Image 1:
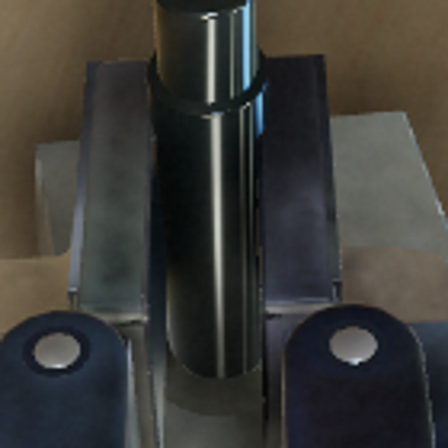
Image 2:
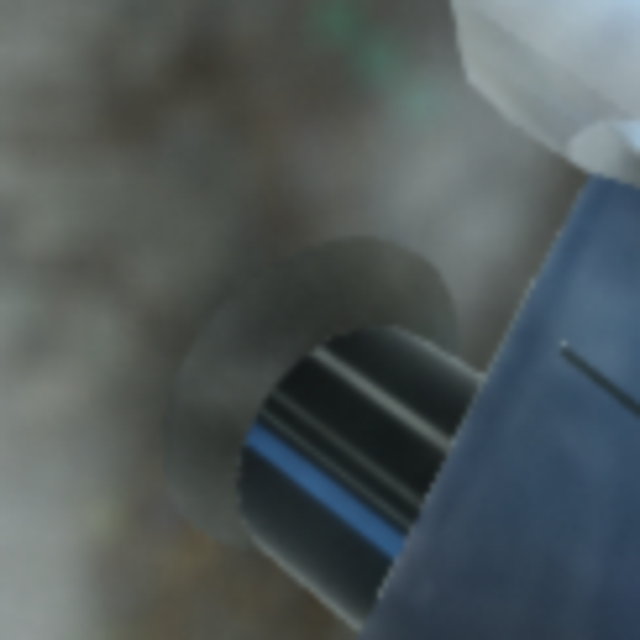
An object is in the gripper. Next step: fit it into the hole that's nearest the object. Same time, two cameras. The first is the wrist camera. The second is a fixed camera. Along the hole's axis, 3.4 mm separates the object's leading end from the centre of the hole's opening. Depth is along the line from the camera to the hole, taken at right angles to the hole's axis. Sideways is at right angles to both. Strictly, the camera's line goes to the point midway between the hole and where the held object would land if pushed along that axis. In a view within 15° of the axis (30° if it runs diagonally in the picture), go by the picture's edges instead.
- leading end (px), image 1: [220, 337]
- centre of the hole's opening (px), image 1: [215, 359]
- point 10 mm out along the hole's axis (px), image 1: [220, 302]
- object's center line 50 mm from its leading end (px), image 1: [205, 29]
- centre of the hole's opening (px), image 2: [312, 404]
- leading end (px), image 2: [337, 446]
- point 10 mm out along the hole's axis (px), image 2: [418, 508]
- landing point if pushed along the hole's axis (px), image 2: [303, 412]
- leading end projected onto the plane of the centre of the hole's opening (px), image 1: [219, 356]
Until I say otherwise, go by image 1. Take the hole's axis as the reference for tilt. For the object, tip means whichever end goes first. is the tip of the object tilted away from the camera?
yes
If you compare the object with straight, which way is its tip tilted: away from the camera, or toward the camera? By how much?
Away from the camera, 5 degrees
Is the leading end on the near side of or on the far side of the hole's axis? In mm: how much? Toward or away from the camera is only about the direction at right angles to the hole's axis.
far side, 0.5 mm
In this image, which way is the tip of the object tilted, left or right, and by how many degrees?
Right, 4 degrees
